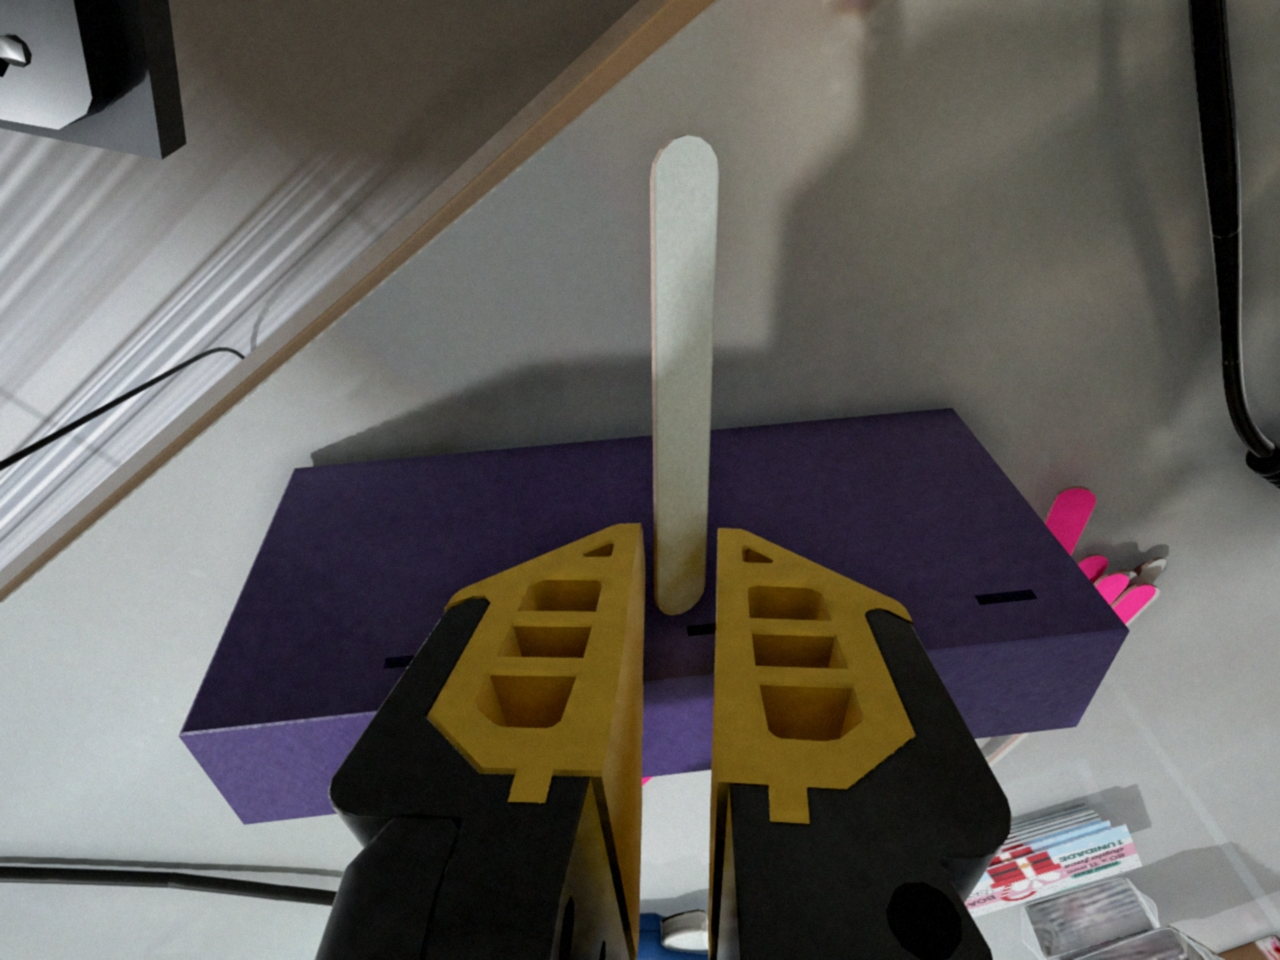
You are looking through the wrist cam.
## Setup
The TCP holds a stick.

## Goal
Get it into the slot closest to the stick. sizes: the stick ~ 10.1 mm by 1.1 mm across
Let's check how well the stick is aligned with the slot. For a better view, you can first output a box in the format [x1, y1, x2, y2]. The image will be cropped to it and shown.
[580, 440, 820, 680]
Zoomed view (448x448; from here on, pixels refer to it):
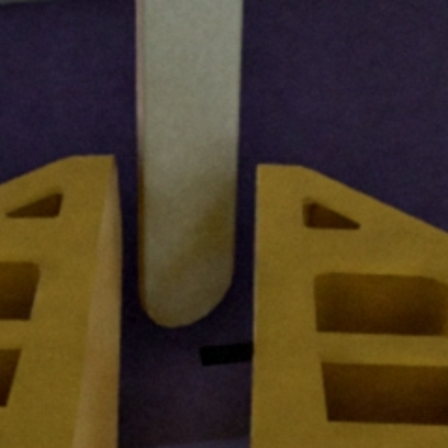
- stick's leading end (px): x=186, y=321
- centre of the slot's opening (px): x=256, y=350
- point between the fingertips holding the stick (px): x=188, y=211
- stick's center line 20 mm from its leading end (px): x=188, y=154
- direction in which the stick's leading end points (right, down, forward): [0.02, 0.86, 0.51]
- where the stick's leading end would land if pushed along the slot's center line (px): x=186, y=347

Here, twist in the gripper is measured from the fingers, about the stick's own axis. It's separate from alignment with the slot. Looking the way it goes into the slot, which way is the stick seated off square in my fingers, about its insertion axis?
Counterclockwise

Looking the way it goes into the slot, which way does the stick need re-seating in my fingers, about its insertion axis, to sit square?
Clockwise

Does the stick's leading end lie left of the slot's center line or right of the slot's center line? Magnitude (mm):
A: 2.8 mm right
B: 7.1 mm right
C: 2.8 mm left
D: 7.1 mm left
D

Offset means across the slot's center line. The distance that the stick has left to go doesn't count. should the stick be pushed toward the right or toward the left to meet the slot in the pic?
toward the right

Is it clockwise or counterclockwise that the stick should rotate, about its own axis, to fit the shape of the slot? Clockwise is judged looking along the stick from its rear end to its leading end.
clockwise

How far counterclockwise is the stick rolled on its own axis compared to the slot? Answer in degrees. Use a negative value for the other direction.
22.0

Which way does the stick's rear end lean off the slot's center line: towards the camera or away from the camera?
away

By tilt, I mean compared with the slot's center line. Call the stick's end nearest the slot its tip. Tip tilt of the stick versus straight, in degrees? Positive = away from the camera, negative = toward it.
-7.9°
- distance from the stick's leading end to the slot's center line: 7.1 mm
